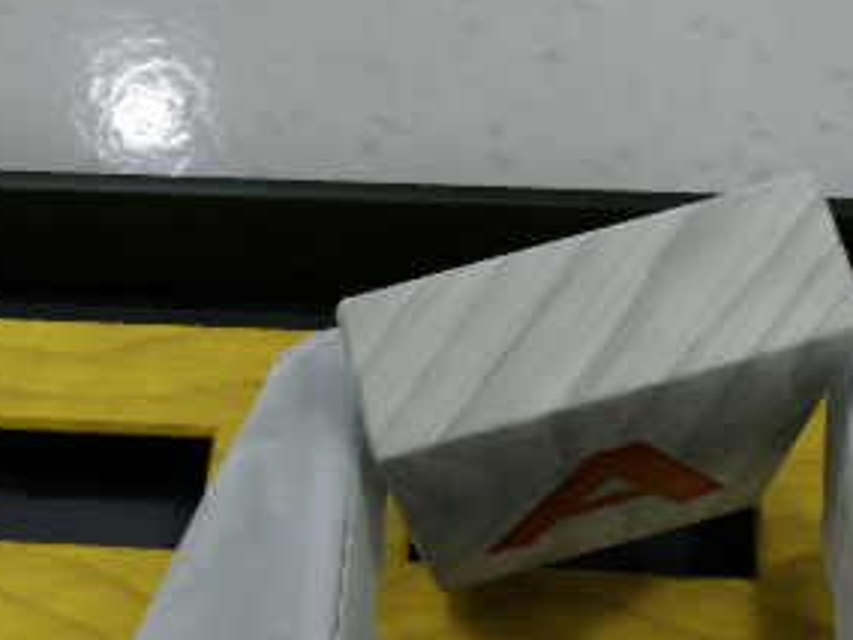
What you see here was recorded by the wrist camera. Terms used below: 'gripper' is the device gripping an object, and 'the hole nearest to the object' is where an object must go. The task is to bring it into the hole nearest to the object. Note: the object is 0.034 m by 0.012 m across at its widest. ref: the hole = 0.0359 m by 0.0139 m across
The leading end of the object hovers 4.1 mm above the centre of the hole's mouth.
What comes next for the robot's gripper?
Swing the object's back end 12.1° further from the camera, pivoting on its lower end. Roll it 18.8° clockwise, as seen from its back end. Then guide it straight in.

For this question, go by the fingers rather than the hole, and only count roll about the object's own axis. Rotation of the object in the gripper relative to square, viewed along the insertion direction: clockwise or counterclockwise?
Counterclockwise
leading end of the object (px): (583, 493)
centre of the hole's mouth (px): (582, 506)
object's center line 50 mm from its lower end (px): (597, 341)
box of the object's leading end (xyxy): [406, 394, 763, 595]
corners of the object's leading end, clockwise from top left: (406, 483), (726, 394), (763, 504), (436, 595)
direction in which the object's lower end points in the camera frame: [0.06, 0.27, 0.96]
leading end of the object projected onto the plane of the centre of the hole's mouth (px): (582, 510)
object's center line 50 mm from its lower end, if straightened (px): (592, 207)
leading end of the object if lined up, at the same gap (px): (583, 490)
